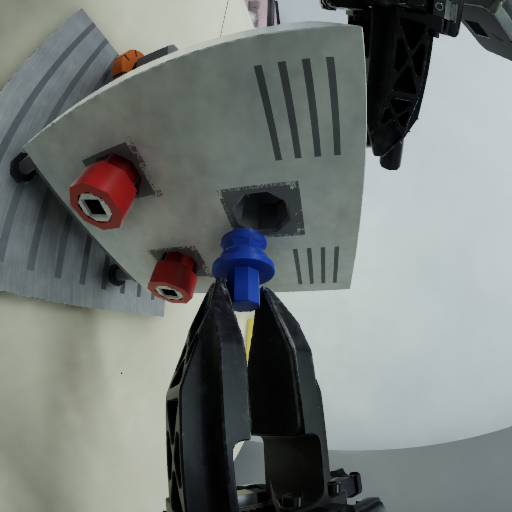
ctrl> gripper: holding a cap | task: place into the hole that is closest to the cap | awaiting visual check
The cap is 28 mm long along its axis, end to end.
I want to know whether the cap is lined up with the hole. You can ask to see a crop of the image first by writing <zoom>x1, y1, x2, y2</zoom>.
<zoom>160, 150, 350, 340</zoom>
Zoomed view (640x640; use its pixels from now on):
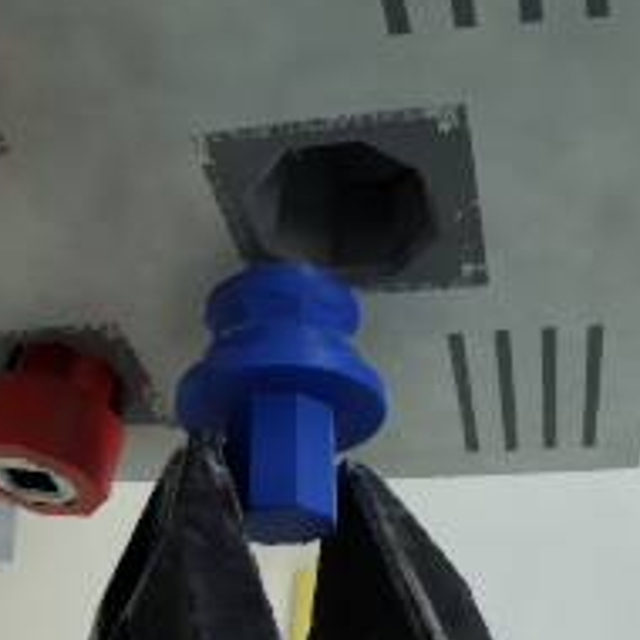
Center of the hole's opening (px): (343, 212)
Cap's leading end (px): (281, 299)
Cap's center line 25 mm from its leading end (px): (280, 500)
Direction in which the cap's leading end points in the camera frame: [-0.02, -0.85, 0.52]
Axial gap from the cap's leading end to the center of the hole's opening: 4.4 mm
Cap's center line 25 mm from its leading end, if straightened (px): (250, 490)
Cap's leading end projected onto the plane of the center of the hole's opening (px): (286, 271)

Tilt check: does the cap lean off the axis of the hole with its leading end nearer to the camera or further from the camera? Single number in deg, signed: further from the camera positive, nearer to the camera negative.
-4.2

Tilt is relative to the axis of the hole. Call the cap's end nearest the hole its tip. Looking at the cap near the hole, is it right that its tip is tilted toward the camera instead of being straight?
Yes

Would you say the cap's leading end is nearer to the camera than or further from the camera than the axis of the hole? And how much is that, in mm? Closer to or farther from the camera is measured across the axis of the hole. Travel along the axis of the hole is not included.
Further, 11.1 mm

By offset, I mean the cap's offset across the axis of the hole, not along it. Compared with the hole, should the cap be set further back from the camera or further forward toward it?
Further forward
